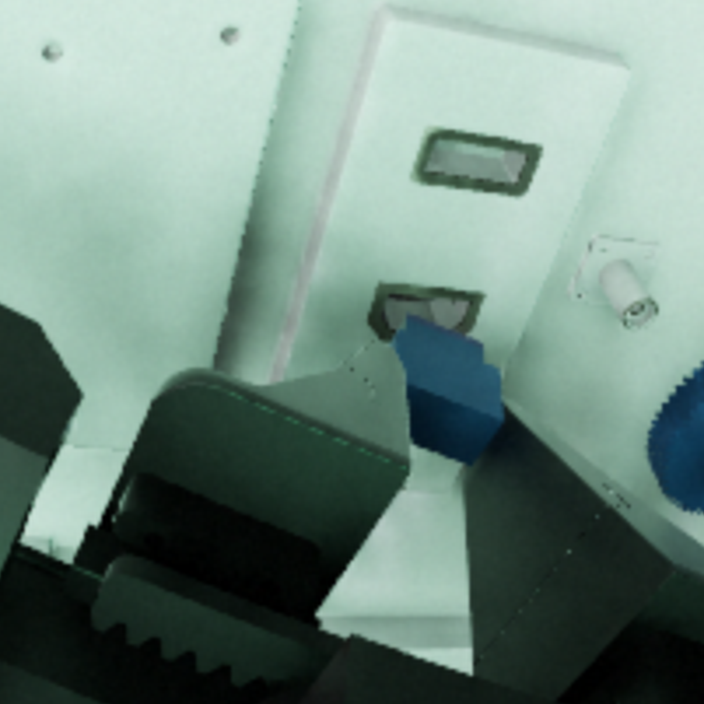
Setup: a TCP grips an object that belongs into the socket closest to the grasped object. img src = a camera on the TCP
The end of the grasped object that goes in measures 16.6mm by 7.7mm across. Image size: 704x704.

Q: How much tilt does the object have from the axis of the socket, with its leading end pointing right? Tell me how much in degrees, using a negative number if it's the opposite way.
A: 11
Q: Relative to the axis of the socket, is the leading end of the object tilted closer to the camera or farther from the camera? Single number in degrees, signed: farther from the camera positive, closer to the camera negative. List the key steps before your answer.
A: Leading end at (437, 342)
20 mm back along its center line: (435, 402)
If it were straight, that would be at (462, 413)
The difference has a component of 16.4 px closer to the camera
At about 3.74 px/mm, that's 16.4 / 3.74 = 4.4 mm
Its rear end leans asin(4.4 / 20) = 13° that way, so its leading end points farther from the camera
=> 13
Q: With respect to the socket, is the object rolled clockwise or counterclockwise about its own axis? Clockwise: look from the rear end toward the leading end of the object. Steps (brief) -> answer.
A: Across its leading end, its midline runs from (399, 327) to (475, 357)
Matched to the socket, that would run from (397, 331) to (476, 354)
So it's rolled about 6° clockwise
=> Clockwise
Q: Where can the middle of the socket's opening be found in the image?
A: (422, 316)
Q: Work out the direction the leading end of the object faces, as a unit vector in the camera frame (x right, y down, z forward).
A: [0.09, -0.44, 0.89]
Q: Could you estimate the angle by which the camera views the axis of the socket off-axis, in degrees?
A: 42
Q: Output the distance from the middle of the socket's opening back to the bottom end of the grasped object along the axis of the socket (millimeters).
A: 12.1
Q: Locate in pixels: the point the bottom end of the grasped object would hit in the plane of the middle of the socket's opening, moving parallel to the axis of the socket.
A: (423, 305)
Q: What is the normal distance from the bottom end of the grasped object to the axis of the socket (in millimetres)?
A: 3.0
